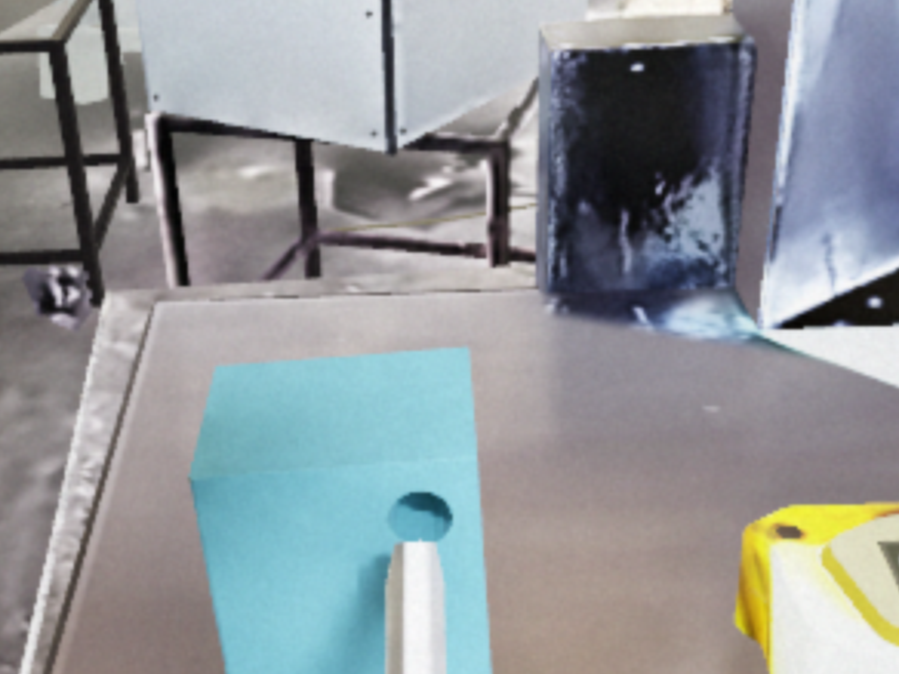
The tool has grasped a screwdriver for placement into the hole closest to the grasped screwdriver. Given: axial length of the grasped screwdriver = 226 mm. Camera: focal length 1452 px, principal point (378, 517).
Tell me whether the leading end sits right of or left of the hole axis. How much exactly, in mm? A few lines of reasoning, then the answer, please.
Leading end at (415, 543), hole at (419, 518)
Gap along the axis ≈ 12.6 mm
Pushed straight in, it lands at (414, 497)
Its miss has a component of 4.4 px left
Scale that way ≈ 6.5 px/mm
Offset = 4.4 / 6.5 = 0.7 mm
Answer: 0.7 mm left

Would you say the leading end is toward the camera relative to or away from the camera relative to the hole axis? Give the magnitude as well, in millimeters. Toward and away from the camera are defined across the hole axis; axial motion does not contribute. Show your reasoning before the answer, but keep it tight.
Leading end at (415, 543), hole at (419, 518)
Gap along the axis ≈ 12.6 mm
Pushed straight in, it lands at (414, 497)
Its miss has a component of 21.1 px toward the camera
Scale that way ≈ 5.47 px/mm
Offset = 21.1 / 5.47 = 3.9 mm
Answer: 3.9 mm toward

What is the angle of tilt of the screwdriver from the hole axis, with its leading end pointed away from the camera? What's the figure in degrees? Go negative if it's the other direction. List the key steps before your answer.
Leading end at (415, 543)
20 mm back along its center line: (413, 622)
If it were straight, that would be at (415, 626)
The difference has a component of 3.9 px toward the camera
At about 5.95 px/mm, that's 3.9 / 5.95 = 0.7 mm
Its tail end leans asin(0.7 / 20) = 2° that way, so its leading end points away from the camera
Answer: 2
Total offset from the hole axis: 3.9 mm
